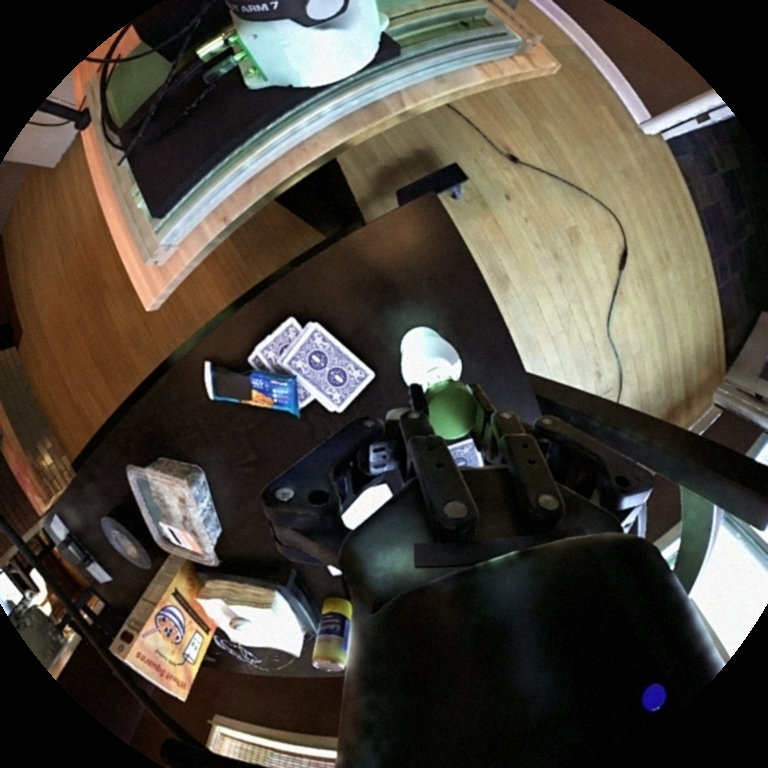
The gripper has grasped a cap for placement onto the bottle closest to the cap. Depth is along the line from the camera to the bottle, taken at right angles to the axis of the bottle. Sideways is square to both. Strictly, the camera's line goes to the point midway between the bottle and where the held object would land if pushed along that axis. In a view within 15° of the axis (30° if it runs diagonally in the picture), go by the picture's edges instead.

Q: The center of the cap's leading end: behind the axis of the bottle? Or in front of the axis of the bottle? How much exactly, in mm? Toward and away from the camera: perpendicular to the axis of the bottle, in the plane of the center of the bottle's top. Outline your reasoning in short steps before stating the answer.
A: Leading end at x=446, y=403, bottle at x=444, y=394
Gap along the axis ≈ 23.6 mm
Pushed straight on, it lands at x=440, y=389
Its miss has a component of 6.5 px toward the viewer
Scale that way ≈ 1.55 px/mm
Offset = 6.5 / 1.55 = 4.2 mm
Answer: in front, 4.2 mm

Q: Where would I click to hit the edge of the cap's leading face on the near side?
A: x=436, y=381

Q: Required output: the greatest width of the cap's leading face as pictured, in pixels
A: 52 px

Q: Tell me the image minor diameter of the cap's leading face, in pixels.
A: 47 px

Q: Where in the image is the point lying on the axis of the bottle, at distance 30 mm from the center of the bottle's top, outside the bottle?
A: x=453, y=414

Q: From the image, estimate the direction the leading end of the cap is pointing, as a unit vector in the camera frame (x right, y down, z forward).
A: [0.03, -0.29, 0.96]

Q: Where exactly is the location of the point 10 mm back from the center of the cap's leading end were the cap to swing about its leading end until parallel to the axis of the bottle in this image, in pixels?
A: x=449, y=410
